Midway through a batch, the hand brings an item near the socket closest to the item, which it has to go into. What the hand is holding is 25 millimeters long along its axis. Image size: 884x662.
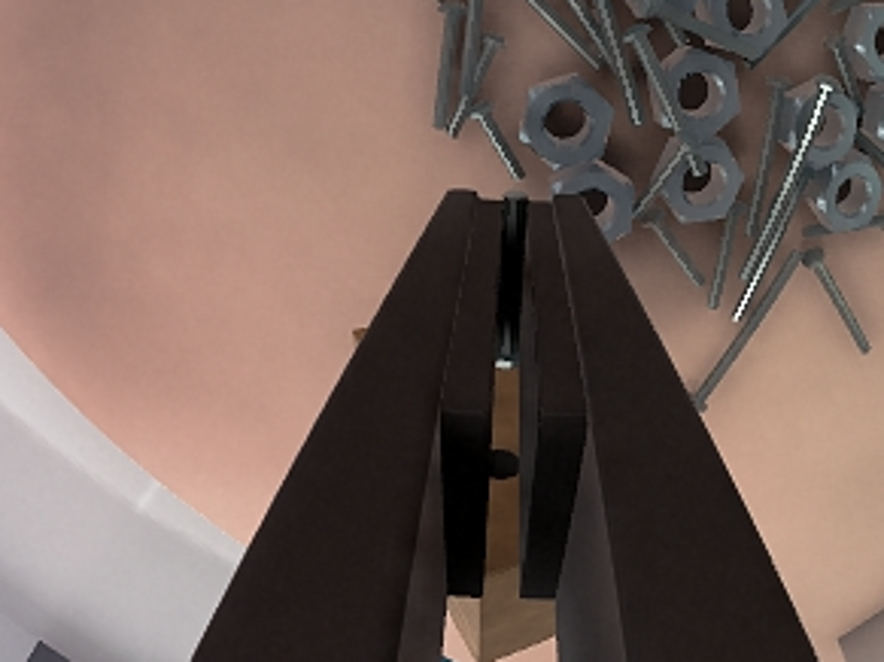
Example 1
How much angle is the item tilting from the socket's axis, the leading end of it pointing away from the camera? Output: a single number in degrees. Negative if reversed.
-1
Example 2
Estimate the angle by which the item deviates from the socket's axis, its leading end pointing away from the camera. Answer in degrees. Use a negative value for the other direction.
-1
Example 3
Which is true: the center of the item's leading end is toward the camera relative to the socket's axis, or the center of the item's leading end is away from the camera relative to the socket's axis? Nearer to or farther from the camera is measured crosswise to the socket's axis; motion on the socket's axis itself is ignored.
Toward
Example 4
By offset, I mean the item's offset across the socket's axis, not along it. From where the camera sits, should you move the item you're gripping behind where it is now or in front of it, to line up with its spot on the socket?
Behind
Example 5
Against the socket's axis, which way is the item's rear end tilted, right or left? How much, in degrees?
0 degrees
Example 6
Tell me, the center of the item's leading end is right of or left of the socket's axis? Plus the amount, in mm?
0 mm
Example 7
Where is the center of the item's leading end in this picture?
x=506, y=364
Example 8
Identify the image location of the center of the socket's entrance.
x=499, y=464
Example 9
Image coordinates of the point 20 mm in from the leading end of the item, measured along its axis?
x=513, y=228
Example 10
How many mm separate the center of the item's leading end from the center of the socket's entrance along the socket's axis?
22 mm
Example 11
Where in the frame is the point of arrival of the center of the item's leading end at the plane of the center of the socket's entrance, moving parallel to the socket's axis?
x=501, y=472
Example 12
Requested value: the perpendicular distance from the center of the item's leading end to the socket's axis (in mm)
2 mm
